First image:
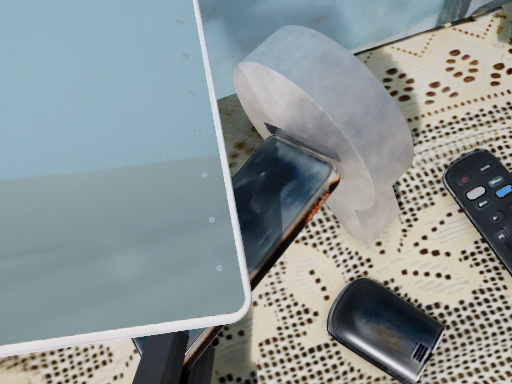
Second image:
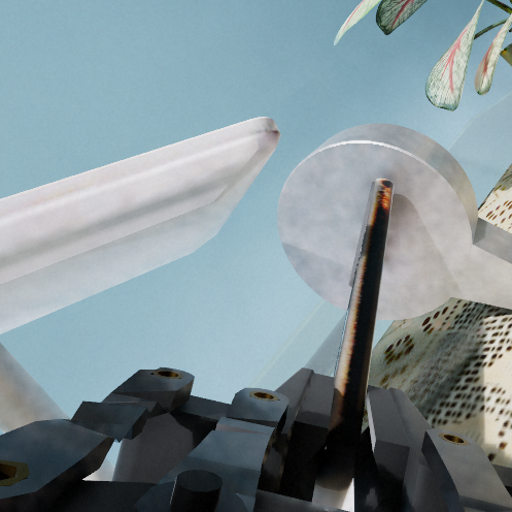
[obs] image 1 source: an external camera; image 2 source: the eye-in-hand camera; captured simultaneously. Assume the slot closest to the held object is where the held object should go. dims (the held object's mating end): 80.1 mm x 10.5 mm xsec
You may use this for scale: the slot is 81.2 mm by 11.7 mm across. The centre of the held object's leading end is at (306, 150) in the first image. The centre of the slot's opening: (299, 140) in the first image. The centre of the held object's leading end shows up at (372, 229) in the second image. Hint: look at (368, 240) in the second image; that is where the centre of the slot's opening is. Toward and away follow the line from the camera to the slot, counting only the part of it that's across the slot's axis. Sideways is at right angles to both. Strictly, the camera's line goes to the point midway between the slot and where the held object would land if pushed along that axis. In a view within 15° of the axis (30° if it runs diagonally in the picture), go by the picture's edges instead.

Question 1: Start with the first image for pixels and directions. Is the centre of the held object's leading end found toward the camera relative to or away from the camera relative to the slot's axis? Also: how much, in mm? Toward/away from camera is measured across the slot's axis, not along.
Toward, 7 mm
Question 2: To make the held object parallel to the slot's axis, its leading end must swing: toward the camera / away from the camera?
Away
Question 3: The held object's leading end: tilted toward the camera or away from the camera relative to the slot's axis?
Toward
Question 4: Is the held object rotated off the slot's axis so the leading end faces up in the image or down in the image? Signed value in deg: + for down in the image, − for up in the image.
-7
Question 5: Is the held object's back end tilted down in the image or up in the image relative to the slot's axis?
Down
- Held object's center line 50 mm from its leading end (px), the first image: (257, 210)
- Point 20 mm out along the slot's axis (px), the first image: (278, 160)
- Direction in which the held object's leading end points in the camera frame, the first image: [0.63, -0.77, 0.04]
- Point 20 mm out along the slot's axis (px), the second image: (358, 256)
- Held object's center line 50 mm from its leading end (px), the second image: (363, 284)
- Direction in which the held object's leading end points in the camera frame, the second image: [0.15, -0.59, 0.79]
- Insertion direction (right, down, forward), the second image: [0.33, -0.49, 0.81]
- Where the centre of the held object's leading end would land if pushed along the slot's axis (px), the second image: (374, 227)
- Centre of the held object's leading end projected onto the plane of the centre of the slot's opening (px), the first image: (310, 146)
